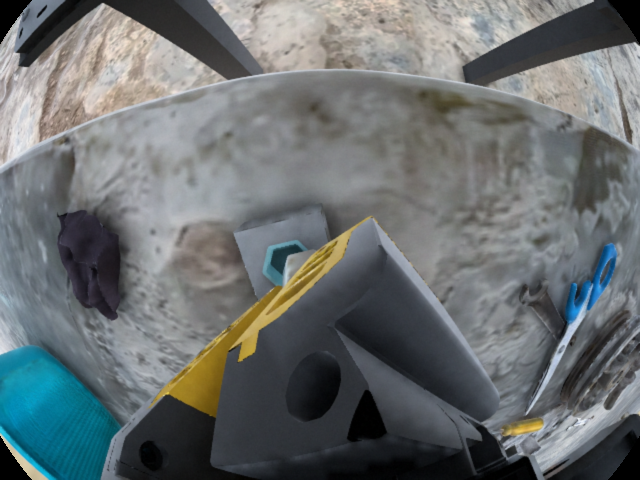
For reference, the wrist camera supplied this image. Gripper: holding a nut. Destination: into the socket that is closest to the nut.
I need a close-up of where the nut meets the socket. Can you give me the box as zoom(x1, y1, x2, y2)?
zoom(230, 180, 380, 330)
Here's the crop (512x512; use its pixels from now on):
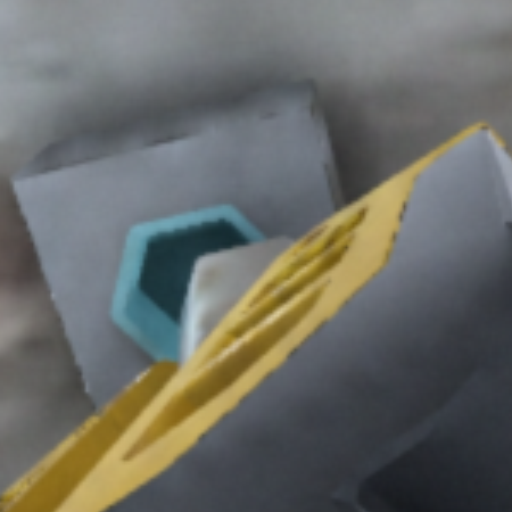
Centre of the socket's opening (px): (204, 297)
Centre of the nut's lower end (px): (262, 303)
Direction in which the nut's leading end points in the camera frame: [-0.10, -0.58, 0.81]
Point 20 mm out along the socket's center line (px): (179, 380)
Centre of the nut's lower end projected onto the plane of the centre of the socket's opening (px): (265, 285)
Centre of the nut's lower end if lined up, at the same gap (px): (198, 316)

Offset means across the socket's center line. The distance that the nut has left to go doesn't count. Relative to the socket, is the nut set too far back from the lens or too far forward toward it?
Too far forward toward the lens, 3.5 mm.

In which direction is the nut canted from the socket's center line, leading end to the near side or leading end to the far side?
Near side

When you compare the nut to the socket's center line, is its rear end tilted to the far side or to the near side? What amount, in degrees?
15° to the far side

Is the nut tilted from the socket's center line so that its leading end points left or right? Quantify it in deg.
11° left
